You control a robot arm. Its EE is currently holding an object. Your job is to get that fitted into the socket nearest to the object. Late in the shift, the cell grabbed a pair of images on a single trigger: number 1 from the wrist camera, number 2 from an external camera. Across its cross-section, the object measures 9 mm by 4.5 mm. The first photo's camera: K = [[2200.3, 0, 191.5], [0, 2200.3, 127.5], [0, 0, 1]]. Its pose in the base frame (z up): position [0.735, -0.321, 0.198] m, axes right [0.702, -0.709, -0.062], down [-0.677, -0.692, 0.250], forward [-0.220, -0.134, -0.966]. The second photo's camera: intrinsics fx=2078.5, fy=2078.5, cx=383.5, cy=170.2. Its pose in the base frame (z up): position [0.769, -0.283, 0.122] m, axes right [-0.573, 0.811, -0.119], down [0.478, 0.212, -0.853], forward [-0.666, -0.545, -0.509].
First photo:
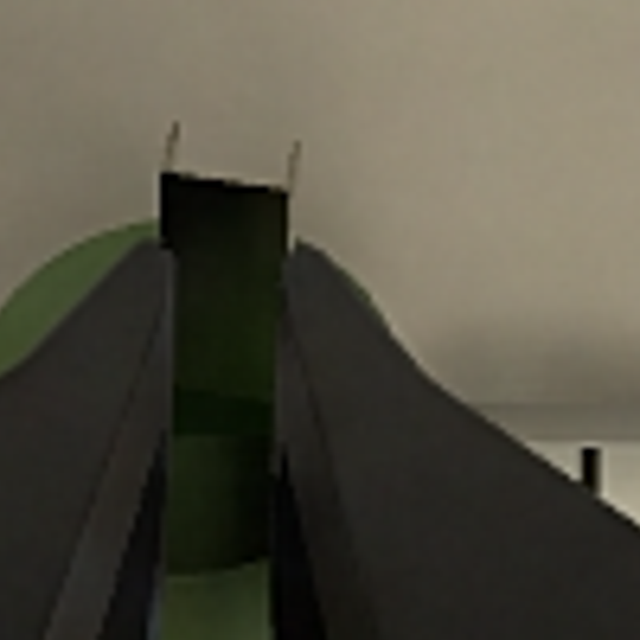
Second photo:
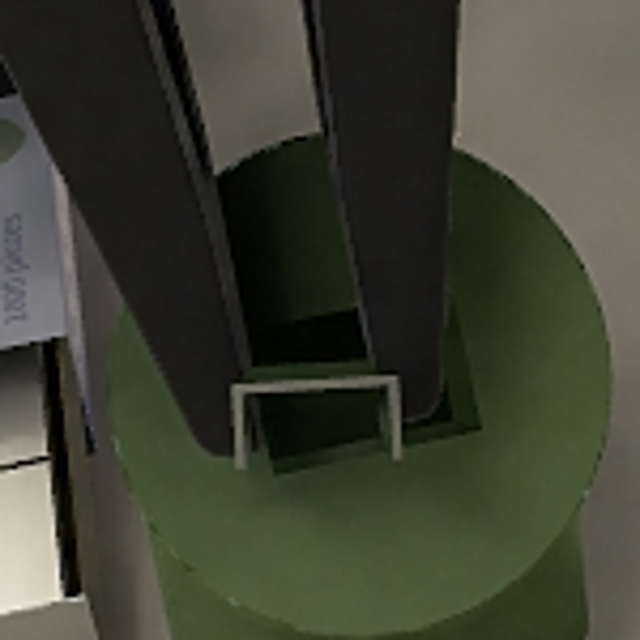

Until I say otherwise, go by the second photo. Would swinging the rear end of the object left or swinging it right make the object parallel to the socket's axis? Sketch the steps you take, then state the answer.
Leading end at (317, 397)
20 mm back along its center line: (317, 415)
If it were straight, that would be at (339, 408)
The difference has a component of 21.8 px left
At about 17.65 px/mm, that's 21.8 / 17.65 = 1.2 mm
Its rear end leans asin(1.2 / 20) = 3° that way, so its leading end points right
Final answer: right

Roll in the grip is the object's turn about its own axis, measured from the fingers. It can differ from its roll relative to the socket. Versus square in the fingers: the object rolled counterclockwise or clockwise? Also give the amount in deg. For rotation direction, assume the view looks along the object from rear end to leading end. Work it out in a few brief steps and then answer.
Across its leading end, its midline runs from (249, 401) to (385, 393)
Square in the fingers, that would run from (250, 411) to (383, 383)
So it's rolled about 9° clockwise
Final answer: 9° clockwise

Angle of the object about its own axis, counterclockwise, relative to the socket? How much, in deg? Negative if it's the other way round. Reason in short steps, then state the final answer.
Across its leading end, its midline runs from (249, 401) to (385, 393)
Matched to the socket, that would run from (250, 411) to (383, 383)
So it's rolled about 9° clockwise
Final answer: -9

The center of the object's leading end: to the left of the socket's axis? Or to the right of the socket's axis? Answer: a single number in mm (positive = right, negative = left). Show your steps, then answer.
Leading end at (317, 397), socket at (363, 381)
Gap along the axis ≈ 1.4 mm
Pushed straight in, it lands at (315, 396)
Its miss has a component of 47.4 px left
Scale that way ≈ 14.91 px/mm
Offset = 47.4 / 14.91 = 3.2 mm
Final answer: -3.2

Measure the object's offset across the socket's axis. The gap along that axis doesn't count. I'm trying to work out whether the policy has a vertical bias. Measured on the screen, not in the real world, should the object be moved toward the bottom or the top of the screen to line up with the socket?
Top

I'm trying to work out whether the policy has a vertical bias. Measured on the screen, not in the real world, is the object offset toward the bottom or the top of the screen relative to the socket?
Bottom
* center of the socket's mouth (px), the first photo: (183, 384)
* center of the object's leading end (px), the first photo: (225, 369)
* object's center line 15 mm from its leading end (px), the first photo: (228, 247)
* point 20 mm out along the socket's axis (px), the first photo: (165, 220)
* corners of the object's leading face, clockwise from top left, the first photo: (173, 337), (287, 355), (278, 402), (162, 384)
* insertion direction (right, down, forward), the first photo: [0.06, 0.66, 0.75]
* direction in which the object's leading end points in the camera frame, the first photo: [-0.01, 0.67, 0.74]
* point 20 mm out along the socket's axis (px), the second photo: (392, 389)
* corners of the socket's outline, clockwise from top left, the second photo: (243, 331), (451, 287), (482, 430), (273, 476)
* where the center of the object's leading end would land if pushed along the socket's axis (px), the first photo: (226, 380)

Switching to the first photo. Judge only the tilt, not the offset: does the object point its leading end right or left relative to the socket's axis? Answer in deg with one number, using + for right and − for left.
-4
